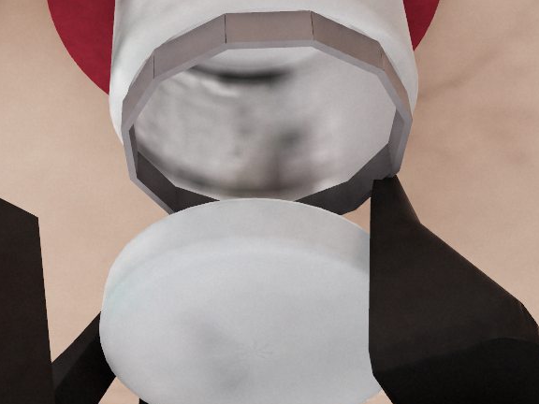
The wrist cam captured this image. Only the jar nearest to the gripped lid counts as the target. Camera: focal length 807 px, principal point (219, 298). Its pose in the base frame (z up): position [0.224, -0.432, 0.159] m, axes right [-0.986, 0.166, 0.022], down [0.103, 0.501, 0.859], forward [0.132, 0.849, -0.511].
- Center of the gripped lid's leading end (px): (253, 309)
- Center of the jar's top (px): (265, 150)
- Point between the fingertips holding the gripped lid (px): (266, 241)
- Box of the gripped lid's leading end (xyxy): [104, 198, 405, 392]
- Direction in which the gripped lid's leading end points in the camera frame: [0.03, -0.76, 0.65]
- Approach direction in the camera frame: [-0.02, -0.86, 0.51]
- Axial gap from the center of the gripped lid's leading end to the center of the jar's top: 19 mm
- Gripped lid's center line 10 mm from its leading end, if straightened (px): (255, 352)
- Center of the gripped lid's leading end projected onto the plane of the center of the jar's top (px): (249, 232)

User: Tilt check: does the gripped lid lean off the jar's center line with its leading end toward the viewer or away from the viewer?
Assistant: Away

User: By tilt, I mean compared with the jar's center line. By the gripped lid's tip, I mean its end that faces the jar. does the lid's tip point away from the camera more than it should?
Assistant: yes

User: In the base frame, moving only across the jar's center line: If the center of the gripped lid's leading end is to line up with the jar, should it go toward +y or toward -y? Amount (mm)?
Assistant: -y, 26 mm

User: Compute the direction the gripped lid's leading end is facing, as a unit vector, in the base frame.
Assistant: [-0.02, 0.18, -0.98]

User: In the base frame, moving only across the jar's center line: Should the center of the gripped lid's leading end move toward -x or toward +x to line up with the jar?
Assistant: -x

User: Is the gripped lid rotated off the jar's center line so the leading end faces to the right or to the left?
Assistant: Right

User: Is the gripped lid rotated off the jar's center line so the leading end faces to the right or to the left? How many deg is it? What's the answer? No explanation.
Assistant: Right, 2°

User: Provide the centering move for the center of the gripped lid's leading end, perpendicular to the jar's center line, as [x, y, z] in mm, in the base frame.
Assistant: [-6.4, -25.6, 0.0]

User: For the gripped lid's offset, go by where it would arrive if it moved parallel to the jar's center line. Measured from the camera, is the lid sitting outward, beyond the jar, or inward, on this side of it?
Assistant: Outward

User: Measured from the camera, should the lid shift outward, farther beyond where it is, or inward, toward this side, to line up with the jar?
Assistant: Inward

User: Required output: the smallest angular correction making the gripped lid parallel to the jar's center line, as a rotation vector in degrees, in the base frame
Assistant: [-10, -1, 0]
